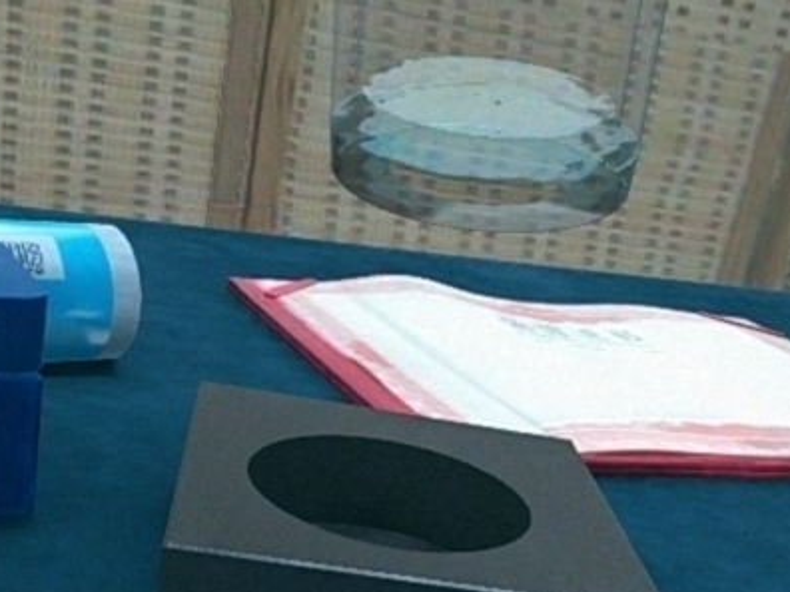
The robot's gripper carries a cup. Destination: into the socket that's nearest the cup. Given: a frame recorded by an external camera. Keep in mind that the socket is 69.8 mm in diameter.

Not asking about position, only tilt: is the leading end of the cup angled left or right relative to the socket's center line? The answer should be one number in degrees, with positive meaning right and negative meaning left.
5.4
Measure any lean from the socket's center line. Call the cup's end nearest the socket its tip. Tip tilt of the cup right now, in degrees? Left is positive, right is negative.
-5.4°
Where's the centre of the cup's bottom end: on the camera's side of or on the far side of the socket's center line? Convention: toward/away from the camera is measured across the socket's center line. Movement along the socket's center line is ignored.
far side
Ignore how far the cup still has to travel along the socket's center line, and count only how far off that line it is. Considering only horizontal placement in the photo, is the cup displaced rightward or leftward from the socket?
It's displaced rightward.
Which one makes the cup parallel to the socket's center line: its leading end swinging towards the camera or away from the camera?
towards
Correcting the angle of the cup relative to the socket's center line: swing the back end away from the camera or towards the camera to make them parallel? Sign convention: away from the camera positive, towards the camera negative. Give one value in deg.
13.0
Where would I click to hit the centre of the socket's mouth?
(390, 488)
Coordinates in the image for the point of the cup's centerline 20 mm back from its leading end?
(490, 81)
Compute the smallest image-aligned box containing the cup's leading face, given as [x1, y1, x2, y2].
[330, 123, 628, 234]
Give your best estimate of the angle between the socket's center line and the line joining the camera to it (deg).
68.9
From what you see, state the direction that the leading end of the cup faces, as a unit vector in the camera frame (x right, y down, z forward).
[-0.07, 0.79, 0.61]
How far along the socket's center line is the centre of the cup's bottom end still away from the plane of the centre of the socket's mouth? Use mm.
75 mm
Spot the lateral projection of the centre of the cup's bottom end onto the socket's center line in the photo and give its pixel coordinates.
(454, 172)
